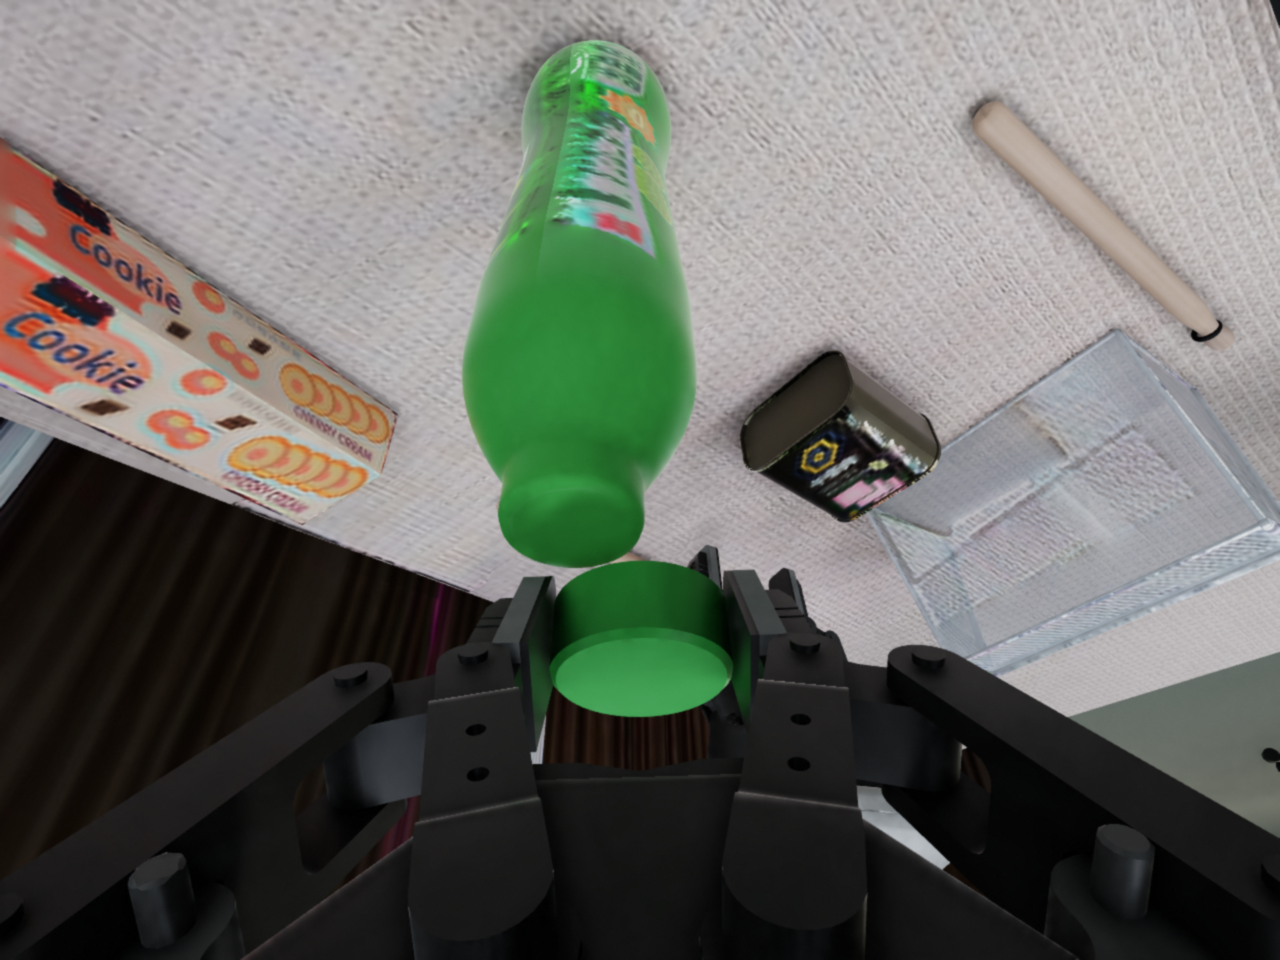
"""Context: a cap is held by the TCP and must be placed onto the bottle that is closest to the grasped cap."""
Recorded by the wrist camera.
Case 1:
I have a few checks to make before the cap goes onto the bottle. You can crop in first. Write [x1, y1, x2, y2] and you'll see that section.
[370, 270, 880, 780]
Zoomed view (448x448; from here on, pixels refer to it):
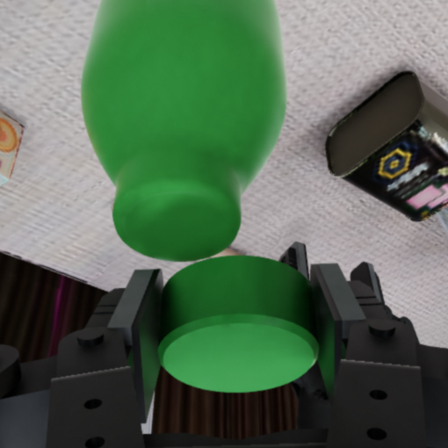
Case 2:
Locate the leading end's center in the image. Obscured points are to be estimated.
(237, 299)
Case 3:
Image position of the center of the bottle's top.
(176, 226)
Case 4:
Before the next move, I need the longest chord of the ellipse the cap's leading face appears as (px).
150 px
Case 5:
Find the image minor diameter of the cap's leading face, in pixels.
81 px
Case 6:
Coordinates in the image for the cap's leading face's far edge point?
(233, 336)
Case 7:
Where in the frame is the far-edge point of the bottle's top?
(178, 262)
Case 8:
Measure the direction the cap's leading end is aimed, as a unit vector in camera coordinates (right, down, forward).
[-0.02, -0.74, 0.68]
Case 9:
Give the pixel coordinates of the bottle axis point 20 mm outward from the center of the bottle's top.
(172, 293)
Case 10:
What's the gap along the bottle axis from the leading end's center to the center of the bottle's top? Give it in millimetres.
13.3 mm
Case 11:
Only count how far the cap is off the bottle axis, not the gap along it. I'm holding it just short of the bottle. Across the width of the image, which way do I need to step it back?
To the left.
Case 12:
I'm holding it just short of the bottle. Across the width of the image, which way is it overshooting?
To the right.
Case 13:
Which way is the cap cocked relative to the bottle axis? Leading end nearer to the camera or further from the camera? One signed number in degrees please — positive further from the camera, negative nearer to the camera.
1
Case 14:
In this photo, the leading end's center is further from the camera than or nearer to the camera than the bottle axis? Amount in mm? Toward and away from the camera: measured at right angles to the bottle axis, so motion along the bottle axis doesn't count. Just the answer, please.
further, 13.6 mm
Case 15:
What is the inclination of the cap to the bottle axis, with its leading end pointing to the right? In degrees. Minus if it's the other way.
0
